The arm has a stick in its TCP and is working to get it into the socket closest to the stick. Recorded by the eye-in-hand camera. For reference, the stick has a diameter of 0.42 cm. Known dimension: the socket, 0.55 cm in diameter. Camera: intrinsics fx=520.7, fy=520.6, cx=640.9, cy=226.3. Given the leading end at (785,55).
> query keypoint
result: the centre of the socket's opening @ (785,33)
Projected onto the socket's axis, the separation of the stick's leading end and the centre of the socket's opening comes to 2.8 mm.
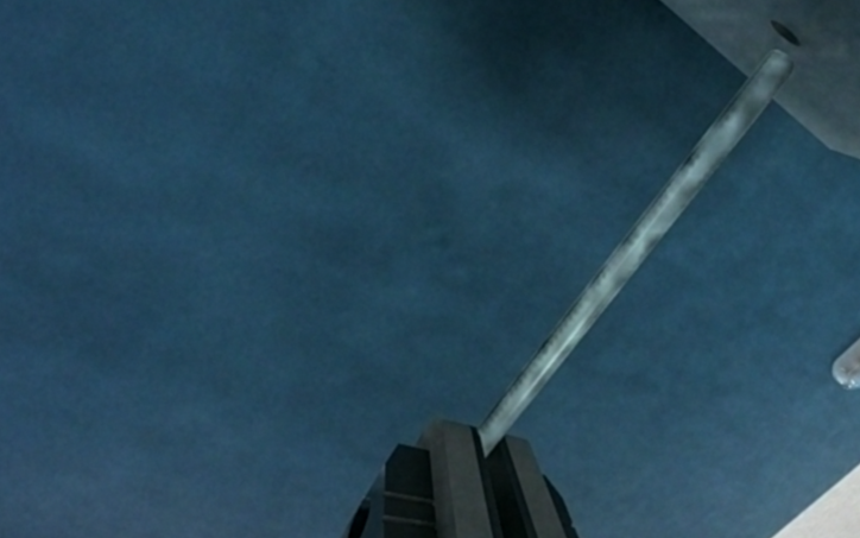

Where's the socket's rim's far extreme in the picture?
(782,37)
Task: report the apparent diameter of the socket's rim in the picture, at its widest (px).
40 px
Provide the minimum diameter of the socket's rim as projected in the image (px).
10 px
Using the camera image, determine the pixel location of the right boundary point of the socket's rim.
(800,46)
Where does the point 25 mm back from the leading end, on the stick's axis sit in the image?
(673,198)
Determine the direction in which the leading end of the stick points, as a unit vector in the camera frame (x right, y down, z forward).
[0.60, -0.77, -0.21]
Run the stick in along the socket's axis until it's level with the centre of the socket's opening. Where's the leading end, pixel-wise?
(799,39)
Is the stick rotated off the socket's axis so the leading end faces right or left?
Left
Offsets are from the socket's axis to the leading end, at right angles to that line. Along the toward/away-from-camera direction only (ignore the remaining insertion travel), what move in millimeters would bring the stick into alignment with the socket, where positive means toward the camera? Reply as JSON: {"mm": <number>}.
{"mm": -2.8}
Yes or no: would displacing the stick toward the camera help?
No
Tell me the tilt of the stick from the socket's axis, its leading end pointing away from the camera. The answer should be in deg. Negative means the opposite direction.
0
